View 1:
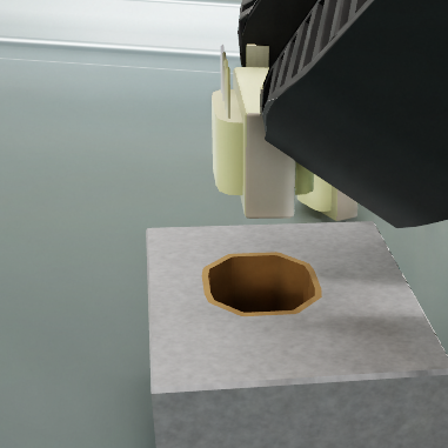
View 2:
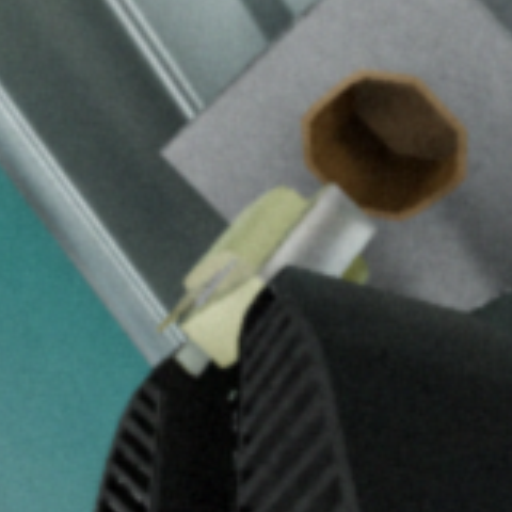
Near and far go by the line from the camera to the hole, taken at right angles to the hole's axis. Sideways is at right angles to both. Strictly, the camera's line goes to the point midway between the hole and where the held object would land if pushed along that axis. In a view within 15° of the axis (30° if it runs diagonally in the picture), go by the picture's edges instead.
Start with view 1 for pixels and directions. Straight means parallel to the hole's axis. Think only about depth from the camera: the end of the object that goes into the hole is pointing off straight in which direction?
Away from the camera
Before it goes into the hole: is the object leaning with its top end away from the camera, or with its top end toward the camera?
toward
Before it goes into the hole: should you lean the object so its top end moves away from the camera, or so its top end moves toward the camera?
away
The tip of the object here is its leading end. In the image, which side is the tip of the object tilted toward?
Left
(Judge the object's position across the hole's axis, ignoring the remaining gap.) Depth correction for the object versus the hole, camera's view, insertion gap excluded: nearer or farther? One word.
farther
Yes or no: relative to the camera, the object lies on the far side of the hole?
No
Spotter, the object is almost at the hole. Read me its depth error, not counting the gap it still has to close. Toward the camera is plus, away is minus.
+1.5 mm
